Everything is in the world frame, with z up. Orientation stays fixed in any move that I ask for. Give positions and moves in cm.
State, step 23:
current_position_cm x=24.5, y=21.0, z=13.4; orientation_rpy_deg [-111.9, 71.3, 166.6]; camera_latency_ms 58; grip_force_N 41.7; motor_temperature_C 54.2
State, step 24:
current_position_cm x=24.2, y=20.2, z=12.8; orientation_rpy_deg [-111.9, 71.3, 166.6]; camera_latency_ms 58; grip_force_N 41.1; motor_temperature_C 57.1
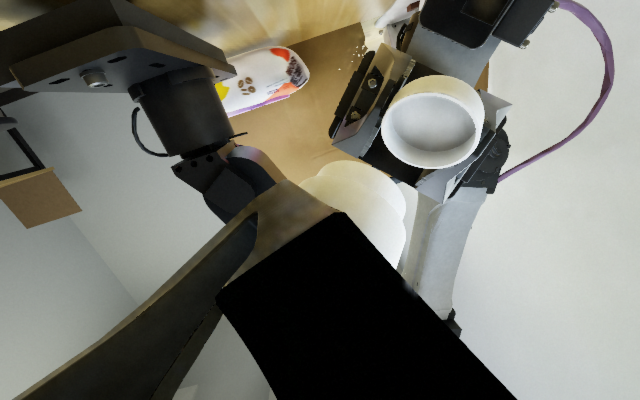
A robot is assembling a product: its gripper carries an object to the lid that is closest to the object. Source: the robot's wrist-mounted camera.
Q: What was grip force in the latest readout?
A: 41.1 N

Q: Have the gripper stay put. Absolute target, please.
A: x=24.2, y=20.2, z=12.8
